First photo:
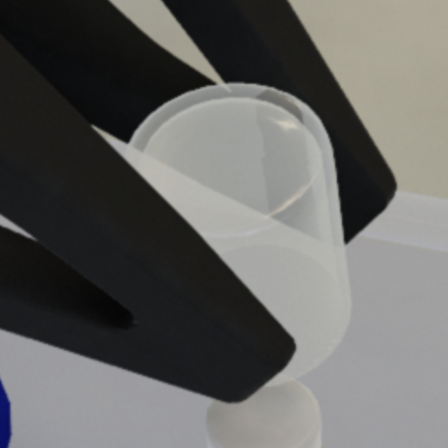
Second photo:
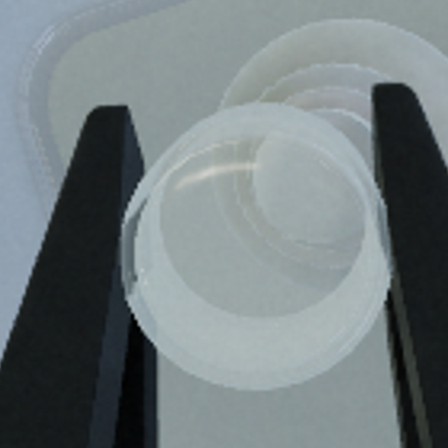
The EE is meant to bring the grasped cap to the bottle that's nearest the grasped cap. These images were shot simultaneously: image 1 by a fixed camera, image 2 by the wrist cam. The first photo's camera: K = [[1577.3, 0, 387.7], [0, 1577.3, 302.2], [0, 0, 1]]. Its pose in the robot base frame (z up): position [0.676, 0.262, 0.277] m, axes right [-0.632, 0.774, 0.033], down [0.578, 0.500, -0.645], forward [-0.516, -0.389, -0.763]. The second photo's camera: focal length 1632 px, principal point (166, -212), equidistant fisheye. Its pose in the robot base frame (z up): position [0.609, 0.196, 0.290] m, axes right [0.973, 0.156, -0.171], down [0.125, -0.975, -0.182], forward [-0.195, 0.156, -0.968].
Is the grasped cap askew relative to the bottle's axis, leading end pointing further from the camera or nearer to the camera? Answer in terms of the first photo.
Further
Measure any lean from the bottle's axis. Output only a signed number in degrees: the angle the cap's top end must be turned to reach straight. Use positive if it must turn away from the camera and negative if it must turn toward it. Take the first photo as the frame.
3
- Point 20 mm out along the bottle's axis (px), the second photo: (301, 188)
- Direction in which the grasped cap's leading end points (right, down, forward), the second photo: [0.08, 0.14, 0.99]
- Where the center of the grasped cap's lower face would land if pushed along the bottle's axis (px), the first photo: (260, 378)
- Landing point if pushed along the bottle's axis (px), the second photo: (277, 207)
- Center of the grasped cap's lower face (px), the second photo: (263, 217)
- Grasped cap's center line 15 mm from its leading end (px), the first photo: (240, 228)
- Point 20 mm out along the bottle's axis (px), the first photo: (258, 304)
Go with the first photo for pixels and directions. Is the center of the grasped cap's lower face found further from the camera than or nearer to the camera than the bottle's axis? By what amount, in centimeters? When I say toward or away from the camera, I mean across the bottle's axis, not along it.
Further, 0.5 cm
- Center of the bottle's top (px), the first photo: (263, 413)
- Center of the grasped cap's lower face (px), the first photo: (257, 312)
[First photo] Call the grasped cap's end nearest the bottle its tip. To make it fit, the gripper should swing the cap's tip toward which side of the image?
Left
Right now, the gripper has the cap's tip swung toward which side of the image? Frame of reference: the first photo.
Right
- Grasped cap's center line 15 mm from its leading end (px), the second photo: (259, 239)
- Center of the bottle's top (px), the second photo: (319, 176)
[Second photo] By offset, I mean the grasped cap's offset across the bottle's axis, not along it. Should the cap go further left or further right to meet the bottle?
right
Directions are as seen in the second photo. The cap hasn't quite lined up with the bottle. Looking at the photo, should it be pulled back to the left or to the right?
It should be pulled back to the right.
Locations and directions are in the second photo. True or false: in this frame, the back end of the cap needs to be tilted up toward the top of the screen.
True
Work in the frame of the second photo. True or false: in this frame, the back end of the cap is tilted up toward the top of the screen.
False
